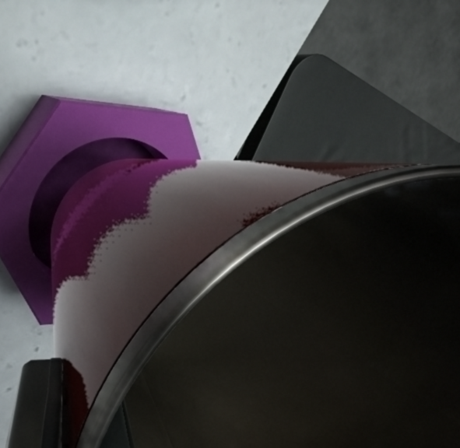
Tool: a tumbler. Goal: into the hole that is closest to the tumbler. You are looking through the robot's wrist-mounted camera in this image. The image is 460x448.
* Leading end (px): (130, 238)
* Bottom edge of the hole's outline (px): (112, 296)
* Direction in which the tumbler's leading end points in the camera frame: [-0.21, -0.21, 0.95]
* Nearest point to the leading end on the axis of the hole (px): (118, 227)
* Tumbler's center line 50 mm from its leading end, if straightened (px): (187, 289)
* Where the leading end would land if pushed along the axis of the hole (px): (124, 233)
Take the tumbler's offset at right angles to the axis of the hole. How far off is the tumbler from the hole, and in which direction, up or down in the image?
6.0 mm down
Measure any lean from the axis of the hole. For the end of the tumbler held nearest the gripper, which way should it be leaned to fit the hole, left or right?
right
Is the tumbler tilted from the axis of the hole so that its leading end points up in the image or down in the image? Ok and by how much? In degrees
Down, 6.9°
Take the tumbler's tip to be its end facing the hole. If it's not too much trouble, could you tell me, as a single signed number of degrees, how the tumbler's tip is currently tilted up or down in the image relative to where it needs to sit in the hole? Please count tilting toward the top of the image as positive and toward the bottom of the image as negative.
-6.9°
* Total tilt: 10.7°
